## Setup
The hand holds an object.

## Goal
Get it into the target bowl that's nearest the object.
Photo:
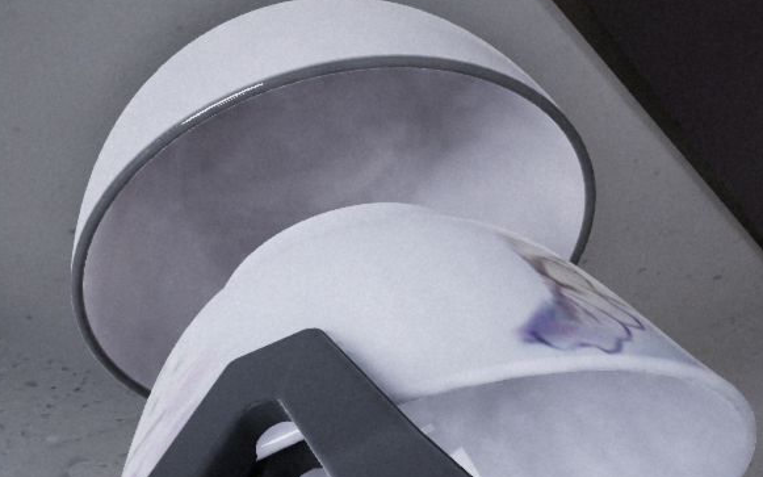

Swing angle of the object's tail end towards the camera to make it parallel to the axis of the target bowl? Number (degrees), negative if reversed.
1
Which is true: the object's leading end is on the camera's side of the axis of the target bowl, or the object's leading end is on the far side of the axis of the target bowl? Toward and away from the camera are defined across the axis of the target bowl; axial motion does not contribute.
far side
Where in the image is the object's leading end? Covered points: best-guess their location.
x=352, y=297
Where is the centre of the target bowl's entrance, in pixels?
x=348, y=280
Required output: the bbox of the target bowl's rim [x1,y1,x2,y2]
[82, 71, 588, 421]
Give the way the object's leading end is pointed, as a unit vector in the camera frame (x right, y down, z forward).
[-0.25, -0.73, 0.63]
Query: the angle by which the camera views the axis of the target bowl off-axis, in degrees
51°
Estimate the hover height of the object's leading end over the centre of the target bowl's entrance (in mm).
1.3 mm
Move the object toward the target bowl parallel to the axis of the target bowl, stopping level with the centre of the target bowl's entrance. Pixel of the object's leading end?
x=351, y=293
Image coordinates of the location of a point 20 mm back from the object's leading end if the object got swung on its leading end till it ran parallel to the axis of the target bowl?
x=376, y=374
